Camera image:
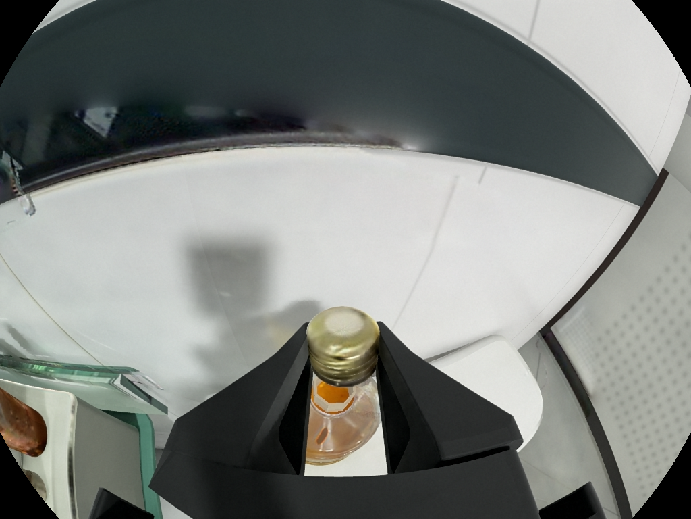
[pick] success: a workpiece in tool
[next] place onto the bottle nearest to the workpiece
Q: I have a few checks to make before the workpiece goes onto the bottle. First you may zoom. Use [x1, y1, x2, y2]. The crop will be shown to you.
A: [280, 310, 410, 440]
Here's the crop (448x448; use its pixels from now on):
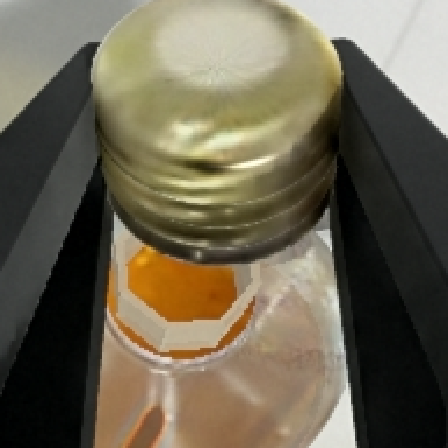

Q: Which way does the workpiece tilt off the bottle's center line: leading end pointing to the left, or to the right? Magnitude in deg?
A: right, 10°

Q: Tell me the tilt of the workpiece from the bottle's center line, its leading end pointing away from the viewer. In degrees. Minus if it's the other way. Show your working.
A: Leading end at (219, 166)
10 mm back along its center line: (220, 117)
If it were straight, that would be at (231, 131)
The difference has a component of 11.3 px away from the viewer
At about 7.62 px/mm, that's 11.3 / 7.62 = 1.5 mm
Its top leans asin(1.5 / 10) = 9° that way, so its leading end points toward the viewer
Final answer: -9
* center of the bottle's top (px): (188, 263)
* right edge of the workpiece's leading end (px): (334, 189)
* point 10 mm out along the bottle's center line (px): (195, 242)
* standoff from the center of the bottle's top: 34.1 mm
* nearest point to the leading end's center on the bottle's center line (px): (216, 178)
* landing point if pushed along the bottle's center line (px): (191, 253)
